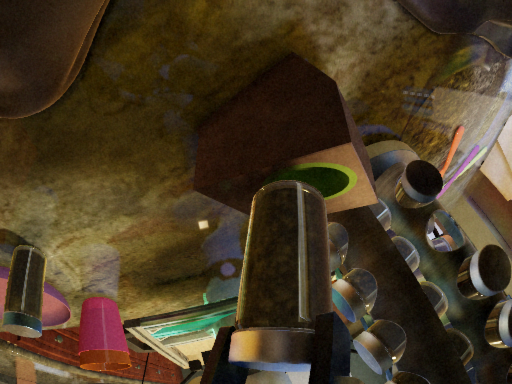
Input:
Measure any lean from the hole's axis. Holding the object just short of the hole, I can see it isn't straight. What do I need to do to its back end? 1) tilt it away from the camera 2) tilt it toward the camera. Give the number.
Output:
1
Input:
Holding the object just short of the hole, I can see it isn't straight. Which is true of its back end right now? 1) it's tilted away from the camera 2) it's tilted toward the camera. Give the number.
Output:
2
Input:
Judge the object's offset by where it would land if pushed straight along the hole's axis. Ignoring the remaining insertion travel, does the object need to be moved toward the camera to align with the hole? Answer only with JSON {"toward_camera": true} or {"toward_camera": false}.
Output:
{"toward_camera": false}
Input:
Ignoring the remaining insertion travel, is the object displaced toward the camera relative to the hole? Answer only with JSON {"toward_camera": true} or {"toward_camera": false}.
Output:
{"toward_camera": true}
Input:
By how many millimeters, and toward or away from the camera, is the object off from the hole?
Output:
2.6 mm toward the camera.
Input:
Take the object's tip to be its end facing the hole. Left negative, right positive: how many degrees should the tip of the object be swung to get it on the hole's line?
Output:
-3°
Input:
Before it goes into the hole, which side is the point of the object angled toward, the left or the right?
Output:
It's angled toward the right.
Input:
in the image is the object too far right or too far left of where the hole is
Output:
too far left
